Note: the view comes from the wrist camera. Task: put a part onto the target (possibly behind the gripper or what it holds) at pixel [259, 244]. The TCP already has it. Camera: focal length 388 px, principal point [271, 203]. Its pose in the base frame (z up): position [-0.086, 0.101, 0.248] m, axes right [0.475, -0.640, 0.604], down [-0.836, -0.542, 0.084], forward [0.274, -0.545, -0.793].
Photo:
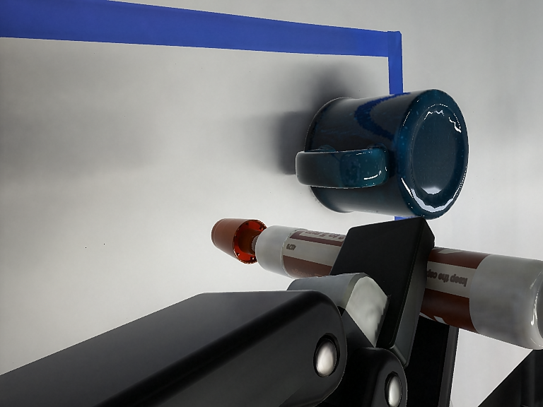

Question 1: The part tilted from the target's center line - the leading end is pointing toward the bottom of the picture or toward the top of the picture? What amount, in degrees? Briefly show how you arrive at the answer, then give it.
Leading end at [274, 248]
50 mm back along its center line: [376, 270]
If it were straight, that would be at [381, 279]
The difference has a component of 7.3 px toward the top of the picture
At about 3.57 px/mm, that's 7.3 / 3.57 = 2.0 mm
Its tail end leans asin(2.0 / 50) = 2° that way, so its leading end points toward the bottom of the picture
Final answer: down, 2°

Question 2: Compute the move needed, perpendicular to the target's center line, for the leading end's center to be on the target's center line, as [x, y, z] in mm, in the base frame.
[0.1, -0.3, 0.0]

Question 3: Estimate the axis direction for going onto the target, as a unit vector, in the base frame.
[0.00, 0.00, -1.00]

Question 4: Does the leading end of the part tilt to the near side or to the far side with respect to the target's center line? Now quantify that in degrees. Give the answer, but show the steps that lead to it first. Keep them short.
Leading end at [274, 248]
50 mm back along its center line: [376, 270]
If it were straight, that would be at [381, 279]
The difference has a component of 6.9 px to the near side
At about 2.15 px/mm, that's 6.9 / 2.15 = 3.2 mm
Its tail end leans asin(3.2 / 50) = 4° that way, so its leading end points to the far side
Final answer: far side, 4°

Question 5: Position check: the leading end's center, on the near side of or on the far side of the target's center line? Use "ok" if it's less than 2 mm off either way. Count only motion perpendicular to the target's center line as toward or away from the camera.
ok
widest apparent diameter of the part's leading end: 47 px
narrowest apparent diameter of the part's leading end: 38 px
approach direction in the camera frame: [-0.60, -0.08, 0.79]
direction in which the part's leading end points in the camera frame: [-0.57, -0.03, 0.82]
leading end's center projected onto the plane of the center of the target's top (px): [259, 243]
